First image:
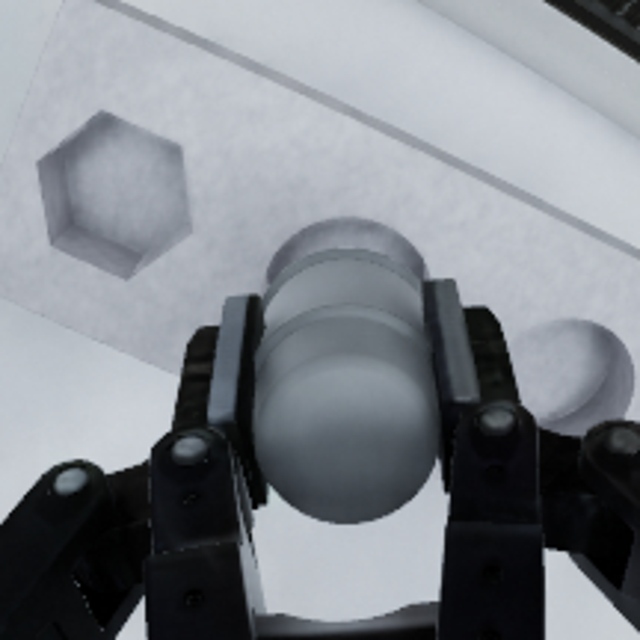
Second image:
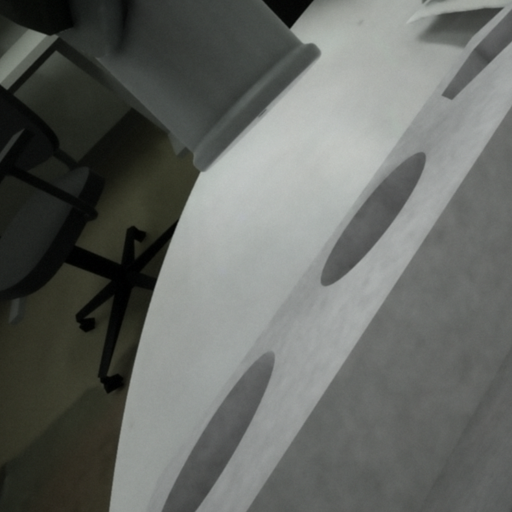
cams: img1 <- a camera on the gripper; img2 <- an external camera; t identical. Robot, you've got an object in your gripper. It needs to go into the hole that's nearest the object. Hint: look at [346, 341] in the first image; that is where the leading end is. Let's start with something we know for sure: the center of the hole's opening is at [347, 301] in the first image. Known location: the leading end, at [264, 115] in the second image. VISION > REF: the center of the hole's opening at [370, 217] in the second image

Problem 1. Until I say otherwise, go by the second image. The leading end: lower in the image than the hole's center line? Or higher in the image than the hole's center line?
higher
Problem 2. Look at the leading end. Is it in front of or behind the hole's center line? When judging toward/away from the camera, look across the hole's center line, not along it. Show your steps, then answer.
The second image: leading end at [264, 115], hole at [370, 217]
The first image: leading end at [346, 341], hole at [347, 301]
Let g be the gap along the axis, d the offset away from the second image's camera, and s the offset downward in the second image
s ≈ -4.4 mm
In the second image it looks 39.3 mm out along the axis: 0.98 g + 0.2 d = 39.3
In the first image it looks -0.7 mm across the axis (right is positive): -0.68 d + 0.74 s = -0.7
Solving: g = 40.9 mm, d = -3.8 mm
So: in front
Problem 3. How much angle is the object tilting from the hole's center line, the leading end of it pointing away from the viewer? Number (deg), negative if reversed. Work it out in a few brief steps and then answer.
If it were straight, the object would be seen about 99° from end-on
It's seen about 91° from end-on
Its tail end leans 99 - 91 = 8° toward the viewer, so its leading end points away from the viewer
So: 8
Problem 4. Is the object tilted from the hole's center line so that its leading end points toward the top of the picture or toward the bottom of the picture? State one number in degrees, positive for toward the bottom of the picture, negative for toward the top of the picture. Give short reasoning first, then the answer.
Leading end at [264, 115]
30 mm back along its center line: [171, 20]
If it were straight, that would be at [165, 37]
The difference has a component of 16.7 px toward the top of the picture
At about 4.06 px/mm, that's 16.7 / 4.06 = 4.1 mm
Its tail end leans asin(4.1 / 30) = 8° that way, so its leading end points toward the bottom of the picture
So: 8
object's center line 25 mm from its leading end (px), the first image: [347, 367]
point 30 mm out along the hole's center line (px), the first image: [350, 344]
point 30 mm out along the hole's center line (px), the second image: [288, 154]
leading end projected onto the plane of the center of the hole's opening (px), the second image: [381, 207]
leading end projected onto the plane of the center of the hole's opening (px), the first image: [343, 282]
